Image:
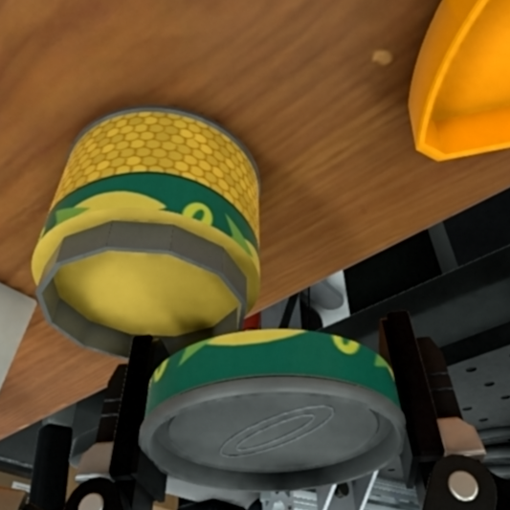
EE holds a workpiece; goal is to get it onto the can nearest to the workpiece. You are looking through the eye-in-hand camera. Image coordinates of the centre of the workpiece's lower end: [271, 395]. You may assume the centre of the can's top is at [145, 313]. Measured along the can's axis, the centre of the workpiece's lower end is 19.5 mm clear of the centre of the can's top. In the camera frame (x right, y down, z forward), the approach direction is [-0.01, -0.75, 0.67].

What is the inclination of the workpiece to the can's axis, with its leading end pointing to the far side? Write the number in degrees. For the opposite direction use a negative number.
1

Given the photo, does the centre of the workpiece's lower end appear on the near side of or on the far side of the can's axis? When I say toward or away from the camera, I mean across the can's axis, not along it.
far side

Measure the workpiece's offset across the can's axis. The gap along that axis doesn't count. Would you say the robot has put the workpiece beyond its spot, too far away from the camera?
Yes
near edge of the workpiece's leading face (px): [290, 329]
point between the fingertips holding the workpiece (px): [270, 329]
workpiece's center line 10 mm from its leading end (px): [273, 434]
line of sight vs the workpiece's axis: 65 deg
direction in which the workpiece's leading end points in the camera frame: [-0.02, -0.73, 0.68]
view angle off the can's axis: 58 deg
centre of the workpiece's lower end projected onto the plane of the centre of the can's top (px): [269, 330]
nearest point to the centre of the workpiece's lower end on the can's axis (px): [133, 380]
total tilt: 1 deg
